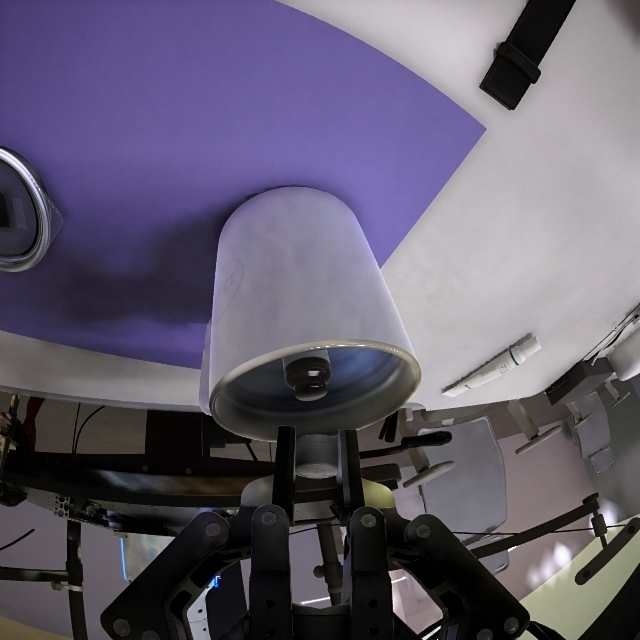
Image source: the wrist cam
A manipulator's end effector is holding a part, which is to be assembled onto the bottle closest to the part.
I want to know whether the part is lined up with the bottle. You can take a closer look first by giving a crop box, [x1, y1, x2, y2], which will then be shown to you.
[230, 320, 360, 450]
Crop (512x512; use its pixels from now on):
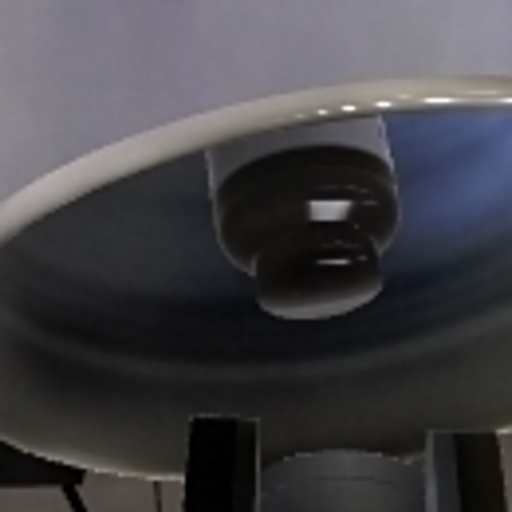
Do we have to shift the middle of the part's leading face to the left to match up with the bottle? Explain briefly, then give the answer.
Leading end at (342, 489), bottle at (320, 290)
Gap along the axis ≈ 26.4 mm
Pushed straight on, it lands at (308, 291)
Its miss has a component of 11.9 px to the left
Scale that way ≈ 8.0 px/mm
Offset = 11.9 / 8.0 = 1.5 mm
=> no
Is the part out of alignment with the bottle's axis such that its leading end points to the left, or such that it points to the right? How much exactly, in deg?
right, 9°
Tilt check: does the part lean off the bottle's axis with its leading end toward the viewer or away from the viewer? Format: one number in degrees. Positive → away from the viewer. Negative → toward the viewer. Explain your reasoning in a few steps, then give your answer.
If it were straight, the part would be seen about 73° from end-on
It's seen about 65° from end-on
Its rear end leans 73 - 65 = 8° toward the viewer, so its leading end points away from the viewer
=> 8
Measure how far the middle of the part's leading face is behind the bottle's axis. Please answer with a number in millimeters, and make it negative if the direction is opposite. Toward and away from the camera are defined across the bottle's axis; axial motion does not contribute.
-0.5
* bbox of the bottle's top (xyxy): [257, 259, 383, 318]
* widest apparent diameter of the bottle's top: 128 px
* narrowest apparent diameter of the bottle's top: 56 px
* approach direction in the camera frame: [-0.17, -0.76, 0.62]
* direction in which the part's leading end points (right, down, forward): [0.00, -0.68, 0.73]
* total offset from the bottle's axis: 1.6 mm
